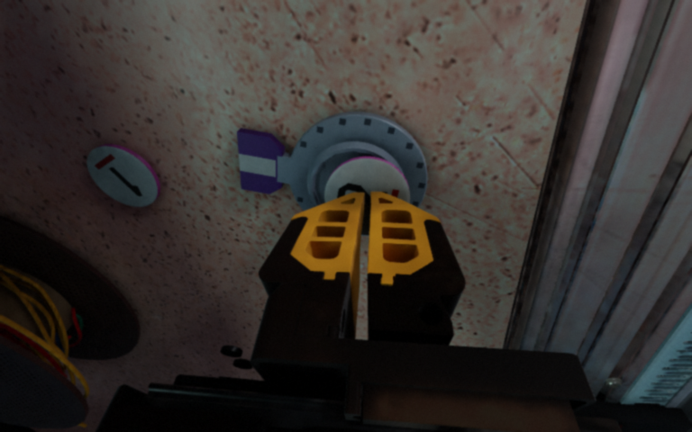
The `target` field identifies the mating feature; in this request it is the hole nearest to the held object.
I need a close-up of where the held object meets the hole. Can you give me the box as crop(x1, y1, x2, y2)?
crop(300, 70, 500, 270)
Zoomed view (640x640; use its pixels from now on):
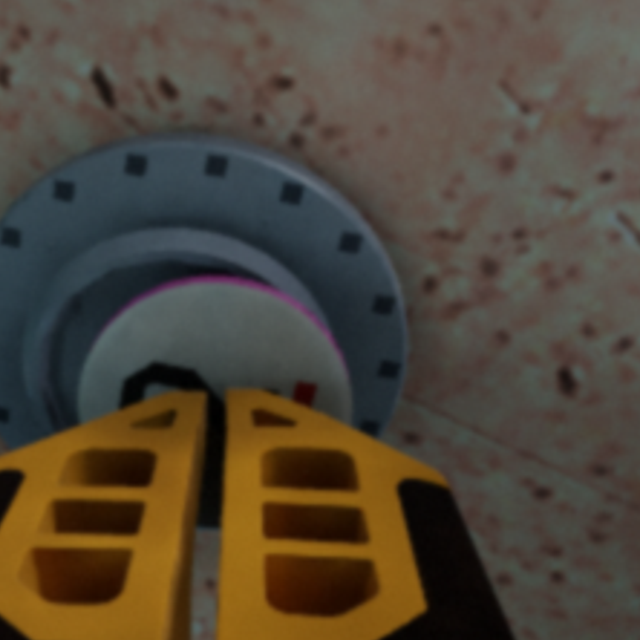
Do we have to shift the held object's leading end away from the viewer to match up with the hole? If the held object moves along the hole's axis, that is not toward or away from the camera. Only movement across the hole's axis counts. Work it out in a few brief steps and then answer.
Leading end at [214, 403], hole at [175, 388]
Gap along the axis ≈ 6.8 mm
Pushed straight in, it lands at [217, 379]
Its miss has a component of 15.3 px toward the viewer
Scale that way ≈ 5.47 px/mm
Offset = 15.3 / 5.47 = 2.8 mm
Answer: Yes
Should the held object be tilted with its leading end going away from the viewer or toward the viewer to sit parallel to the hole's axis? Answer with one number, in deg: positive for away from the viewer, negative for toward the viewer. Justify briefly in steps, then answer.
Leading end at [214, 403]
10 mm back along its center line: [210, 435]
If it were straight, that would be at [209, 442]
The difference has a component of 6.9 px toward the viewer
At about 5.81 px/mm, that's 6.9 / 5.81 = 1.2 mm
Its rear end leans asin(1.2 / 10) = 7° that way, so its leading end points away from the viewer
Answer: -7
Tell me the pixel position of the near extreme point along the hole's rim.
[192, 264]
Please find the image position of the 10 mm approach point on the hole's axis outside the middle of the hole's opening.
[168, 424]
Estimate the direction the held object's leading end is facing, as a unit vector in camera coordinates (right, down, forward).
[0.11, -0.50, 0.86]
